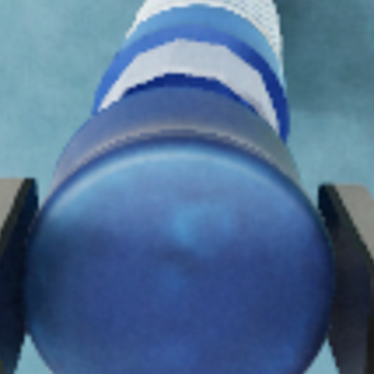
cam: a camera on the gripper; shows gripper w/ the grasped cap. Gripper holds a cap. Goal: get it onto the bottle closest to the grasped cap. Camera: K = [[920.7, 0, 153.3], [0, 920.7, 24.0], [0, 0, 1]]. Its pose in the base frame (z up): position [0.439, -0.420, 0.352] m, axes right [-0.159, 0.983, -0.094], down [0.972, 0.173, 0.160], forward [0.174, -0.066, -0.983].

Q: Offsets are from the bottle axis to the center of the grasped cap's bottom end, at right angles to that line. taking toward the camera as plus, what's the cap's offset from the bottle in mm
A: -3.3 mm
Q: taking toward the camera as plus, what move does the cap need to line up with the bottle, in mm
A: +3.3 mm
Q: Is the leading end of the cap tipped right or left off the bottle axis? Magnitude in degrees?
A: 5° left
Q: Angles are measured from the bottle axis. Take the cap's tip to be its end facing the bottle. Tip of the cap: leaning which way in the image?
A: Left
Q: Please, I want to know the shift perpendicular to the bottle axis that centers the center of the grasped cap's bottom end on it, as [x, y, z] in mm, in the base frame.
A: [-3.3, -0.6, 0.0]
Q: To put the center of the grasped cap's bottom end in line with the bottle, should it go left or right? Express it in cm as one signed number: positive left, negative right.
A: 0.07
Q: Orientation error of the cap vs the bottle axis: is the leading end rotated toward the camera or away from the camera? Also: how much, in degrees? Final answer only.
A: 2° toward
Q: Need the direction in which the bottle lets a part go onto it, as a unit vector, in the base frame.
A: [0.00, 0.00, -1.00]
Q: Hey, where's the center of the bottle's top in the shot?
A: [181, 161]
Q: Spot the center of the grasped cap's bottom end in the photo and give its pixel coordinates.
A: [176, 208]
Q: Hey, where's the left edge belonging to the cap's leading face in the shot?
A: [50, 185]
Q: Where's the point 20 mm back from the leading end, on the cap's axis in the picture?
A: [177, 258]
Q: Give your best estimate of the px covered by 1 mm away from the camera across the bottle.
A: 4.8
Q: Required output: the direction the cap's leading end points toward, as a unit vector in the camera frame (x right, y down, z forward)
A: [0.01, -0.21, 0.98]
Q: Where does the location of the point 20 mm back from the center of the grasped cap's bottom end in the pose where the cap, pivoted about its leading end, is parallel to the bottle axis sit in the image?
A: [167, 252]
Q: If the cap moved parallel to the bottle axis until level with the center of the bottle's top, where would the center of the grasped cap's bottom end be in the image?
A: [182, 177]
